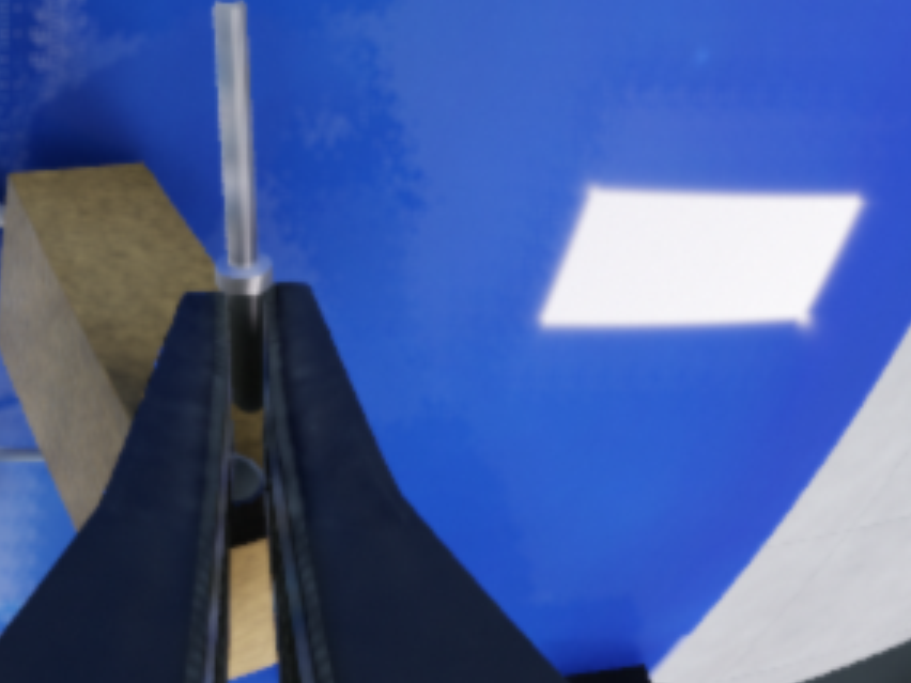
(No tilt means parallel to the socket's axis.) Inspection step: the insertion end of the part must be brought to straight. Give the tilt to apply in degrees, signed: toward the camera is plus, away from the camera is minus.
-5°
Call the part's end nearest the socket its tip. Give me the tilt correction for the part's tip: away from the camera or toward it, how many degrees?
Away from the camera, 5°
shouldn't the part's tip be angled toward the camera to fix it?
no
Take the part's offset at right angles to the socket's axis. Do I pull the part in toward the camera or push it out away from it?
Pull it in toward the camera, 2.9 mm.
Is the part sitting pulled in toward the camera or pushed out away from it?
Pushed out away from the camera, 2.9 mm.
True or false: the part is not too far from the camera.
False
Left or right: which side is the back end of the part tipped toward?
Left
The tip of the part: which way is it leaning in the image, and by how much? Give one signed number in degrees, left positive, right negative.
-14°
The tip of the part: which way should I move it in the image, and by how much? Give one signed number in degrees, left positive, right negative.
14°
